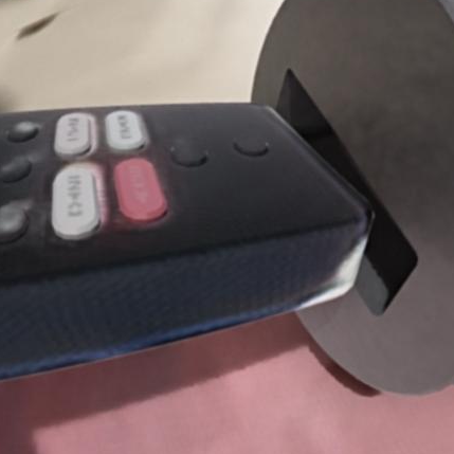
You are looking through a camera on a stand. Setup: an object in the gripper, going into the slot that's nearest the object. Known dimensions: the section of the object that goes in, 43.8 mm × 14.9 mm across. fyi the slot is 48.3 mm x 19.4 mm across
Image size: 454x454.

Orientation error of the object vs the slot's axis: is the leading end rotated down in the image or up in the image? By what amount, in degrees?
Down, 2°
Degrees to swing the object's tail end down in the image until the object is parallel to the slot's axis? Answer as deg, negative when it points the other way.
2
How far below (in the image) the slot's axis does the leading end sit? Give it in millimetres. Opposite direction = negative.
-0.5
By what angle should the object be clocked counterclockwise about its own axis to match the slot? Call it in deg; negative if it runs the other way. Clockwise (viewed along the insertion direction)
-16
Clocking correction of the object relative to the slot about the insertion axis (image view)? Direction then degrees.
CW 16 deg
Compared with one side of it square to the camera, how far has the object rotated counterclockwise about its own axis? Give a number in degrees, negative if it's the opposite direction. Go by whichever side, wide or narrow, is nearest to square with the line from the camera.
-32
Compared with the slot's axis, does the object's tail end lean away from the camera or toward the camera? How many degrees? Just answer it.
Toward, 1°
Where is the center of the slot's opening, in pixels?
(325, 183)
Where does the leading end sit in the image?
(307, 182)
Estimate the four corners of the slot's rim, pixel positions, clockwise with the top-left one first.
(289, 61), (423, 255), (379, 324), (268, 137)
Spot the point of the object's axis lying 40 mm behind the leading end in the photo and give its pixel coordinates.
(69, 211)
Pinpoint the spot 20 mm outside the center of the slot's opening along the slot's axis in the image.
(217, 201)
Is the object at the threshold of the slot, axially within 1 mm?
No
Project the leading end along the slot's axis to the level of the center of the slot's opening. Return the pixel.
(324, 180)
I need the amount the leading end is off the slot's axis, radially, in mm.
0.6 mm
